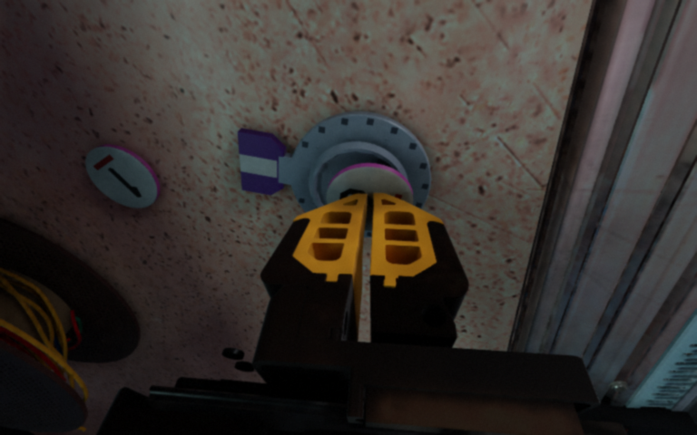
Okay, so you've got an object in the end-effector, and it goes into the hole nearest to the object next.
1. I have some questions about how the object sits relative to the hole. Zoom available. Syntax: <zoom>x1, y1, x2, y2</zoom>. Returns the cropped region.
<zoom>310, 80, 540, 310</zoom>
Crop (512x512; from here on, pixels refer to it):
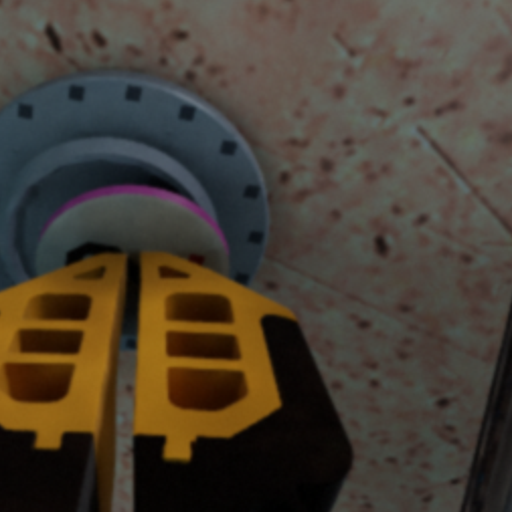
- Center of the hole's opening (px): (104, 250)
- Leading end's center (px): (131, 261)
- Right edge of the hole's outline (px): (200, 265)
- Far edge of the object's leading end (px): (120, 324)
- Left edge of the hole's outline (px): (9, 236)
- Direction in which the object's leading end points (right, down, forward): [0.10, -0.72, 0.69]
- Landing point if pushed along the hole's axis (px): (134, 244)
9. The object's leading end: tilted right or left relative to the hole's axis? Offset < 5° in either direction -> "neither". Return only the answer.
neither
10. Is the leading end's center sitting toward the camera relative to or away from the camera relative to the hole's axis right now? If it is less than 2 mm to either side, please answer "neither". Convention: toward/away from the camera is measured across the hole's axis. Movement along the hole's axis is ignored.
Toward
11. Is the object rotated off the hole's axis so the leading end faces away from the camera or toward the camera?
Toward
